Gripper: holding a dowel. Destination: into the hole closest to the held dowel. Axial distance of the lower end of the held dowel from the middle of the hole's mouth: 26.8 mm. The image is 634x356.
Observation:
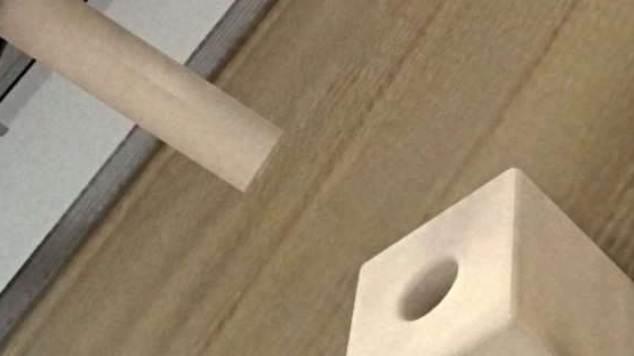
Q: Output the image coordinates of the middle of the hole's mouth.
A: (425, 286)

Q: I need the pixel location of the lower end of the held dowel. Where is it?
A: (267, 163)

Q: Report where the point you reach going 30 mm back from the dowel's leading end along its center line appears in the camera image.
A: (53, 26)

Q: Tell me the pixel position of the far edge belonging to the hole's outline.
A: (412, 274)

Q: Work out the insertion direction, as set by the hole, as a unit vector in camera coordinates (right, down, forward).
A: [0.64, 0.64, 0.43]

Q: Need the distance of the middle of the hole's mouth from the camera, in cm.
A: 17.4 cm

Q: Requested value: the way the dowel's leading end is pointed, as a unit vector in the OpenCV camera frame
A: [0.83, 0.55, 0.09]

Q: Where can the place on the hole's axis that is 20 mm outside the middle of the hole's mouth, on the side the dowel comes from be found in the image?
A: (318, 189)

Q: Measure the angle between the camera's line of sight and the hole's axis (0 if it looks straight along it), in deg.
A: 62°

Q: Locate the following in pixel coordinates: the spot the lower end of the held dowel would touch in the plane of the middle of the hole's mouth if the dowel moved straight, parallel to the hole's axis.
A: (414, 294)

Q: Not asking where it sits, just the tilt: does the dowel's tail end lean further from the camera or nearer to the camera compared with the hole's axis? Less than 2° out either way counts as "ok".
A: Further

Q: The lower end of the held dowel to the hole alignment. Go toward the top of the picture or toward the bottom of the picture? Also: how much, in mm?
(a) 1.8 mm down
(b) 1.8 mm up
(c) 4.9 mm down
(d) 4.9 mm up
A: b

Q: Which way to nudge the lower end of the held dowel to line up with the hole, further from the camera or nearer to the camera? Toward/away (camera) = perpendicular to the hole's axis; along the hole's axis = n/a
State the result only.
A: Nearer

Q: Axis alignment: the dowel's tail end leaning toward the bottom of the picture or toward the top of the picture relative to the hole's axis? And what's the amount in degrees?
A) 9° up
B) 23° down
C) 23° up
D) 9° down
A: D
